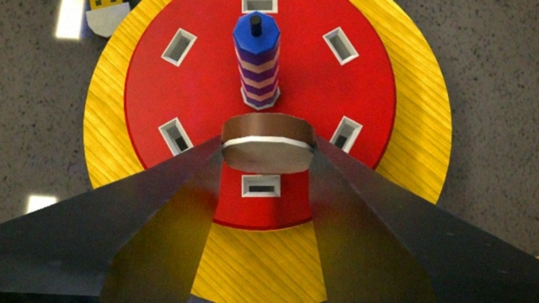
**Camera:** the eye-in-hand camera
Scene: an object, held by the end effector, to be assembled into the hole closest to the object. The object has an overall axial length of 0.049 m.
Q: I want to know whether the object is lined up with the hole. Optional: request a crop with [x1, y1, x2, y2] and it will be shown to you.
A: [230, 130, 330, 230]
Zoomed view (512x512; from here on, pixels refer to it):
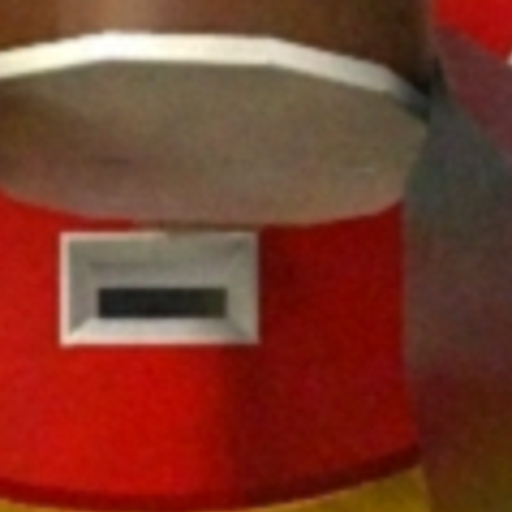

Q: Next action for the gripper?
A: Tilt the object's tail end 6° toward the bottom of the picture, pivoting on its bottom. Roll it 3° anticlockwise, as seen from its tail end. Shift the object 3.0 mm to the left and 4.5 mm toward the bottom of the picture. Then push it straight in.
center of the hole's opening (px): (159, 287)
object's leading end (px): (202, 221)
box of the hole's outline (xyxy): [75, 245, 243, 329]
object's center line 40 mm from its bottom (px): (193, 43)
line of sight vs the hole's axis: 7°
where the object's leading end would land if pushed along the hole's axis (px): (201, 225)
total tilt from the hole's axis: 6°
